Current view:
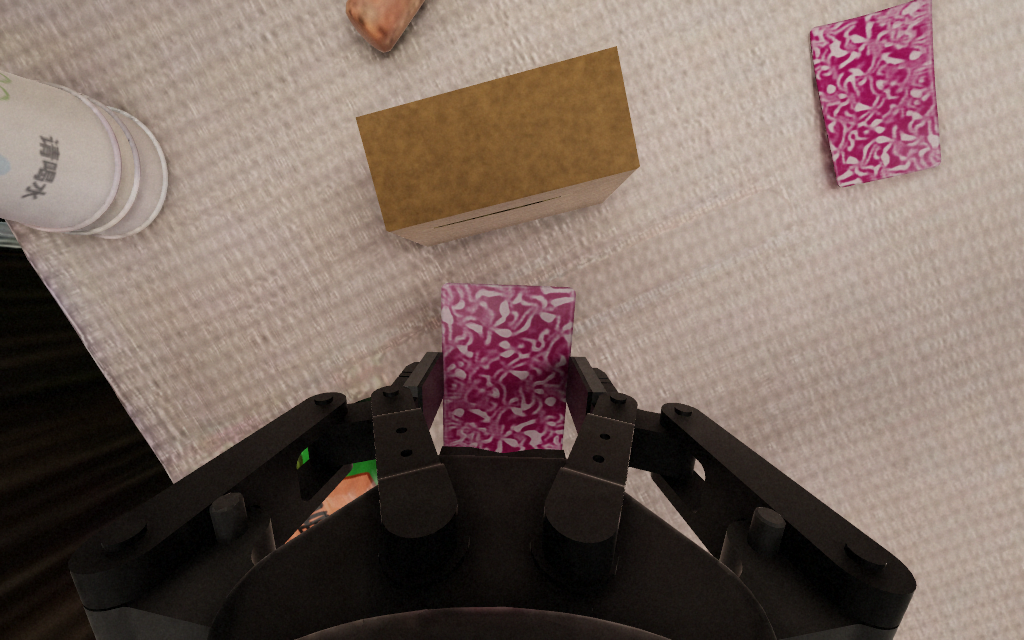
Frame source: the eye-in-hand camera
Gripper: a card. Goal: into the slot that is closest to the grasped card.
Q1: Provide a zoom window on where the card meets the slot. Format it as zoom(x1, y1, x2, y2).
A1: zoom(260, 120, 710, 570)
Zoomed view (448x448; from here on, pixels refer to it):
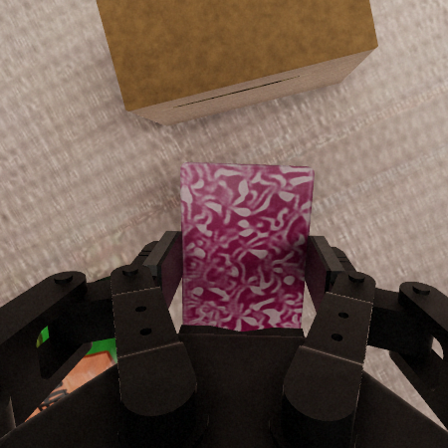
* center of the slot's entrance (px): (235, 92)
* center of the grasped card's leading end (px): (247, 164)
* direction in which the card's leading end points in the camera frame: [0.04, -0.96, -0.26]
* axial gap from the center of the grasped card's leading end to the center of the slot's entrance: 32.4 mm
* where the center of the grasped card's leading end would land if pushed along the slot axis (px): (229, 87)
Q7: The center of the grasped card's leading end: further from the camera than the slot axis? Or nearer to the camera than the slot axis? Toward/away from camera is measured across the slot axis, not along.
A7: nearer
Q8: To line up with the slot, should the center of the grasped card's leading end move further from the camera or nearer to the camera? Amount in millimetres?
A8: 12.6 mm further
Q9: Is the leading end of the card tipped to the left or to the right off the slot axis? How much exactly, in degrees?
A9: 15° right
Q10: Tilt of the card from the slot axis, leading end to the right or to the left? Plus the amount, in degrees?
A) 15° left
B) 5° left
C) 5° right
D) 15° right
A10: D
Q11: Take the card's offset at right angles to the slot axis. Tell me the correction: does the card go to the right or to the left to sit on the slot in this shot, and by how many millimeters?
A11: To the right, 2.3 millimeters
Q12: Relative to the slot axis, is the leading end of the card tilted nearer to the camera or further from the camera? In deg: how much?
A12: 10° nearer
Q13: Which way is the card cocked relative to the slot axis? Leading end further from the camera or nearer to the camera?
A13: nearer
